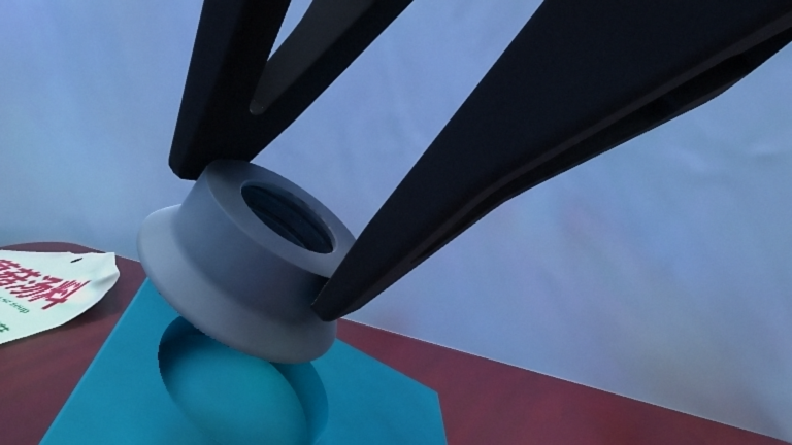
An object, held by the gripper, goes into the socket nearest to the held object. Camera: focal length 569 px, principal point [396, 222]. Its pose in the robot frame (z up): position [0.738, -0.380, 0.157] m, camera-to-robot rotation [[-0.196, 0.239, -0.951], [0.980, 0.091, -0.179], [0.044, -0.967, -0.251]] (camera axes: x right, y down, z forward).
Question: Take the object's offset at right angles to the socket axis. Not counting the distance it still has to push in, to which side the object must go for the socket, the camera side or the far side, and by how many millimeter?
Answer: To the far side, 15.8 mm.
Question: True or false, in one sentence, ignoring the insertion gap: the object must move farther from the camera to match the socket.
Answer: True, it must move farther from the camera.
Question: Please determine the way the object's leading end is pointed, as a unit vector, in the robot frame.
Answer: [0.04, -0.57, -0.82]
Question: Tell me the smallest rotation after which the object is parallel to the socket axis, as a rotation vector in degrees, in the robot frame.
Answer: [0, 2, -1]
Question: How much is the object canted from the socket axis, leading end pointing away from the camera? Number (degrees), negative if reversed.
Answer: -2
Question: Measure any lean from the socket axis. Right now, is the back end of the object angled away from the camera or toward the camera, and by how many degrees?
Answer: Away from the camera, 2 degrees
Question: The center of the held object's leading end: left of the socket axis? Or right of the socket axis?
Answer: Left
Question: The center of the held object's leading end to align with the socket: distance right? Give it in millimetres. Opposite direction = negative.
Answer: 11.8
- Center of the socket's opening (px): [249, 375]
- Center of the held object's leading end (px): [243, 281]
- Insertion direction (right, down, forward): [-0.59, 0.75, 0.31]
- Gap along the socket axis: 28.1 mm
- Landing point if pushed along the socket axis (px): [168, 387]
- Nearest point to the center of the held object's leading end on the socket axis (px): [320, 284]
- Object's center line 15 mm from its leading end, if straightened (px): [289, 216]
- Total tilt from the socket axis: 2 degrees
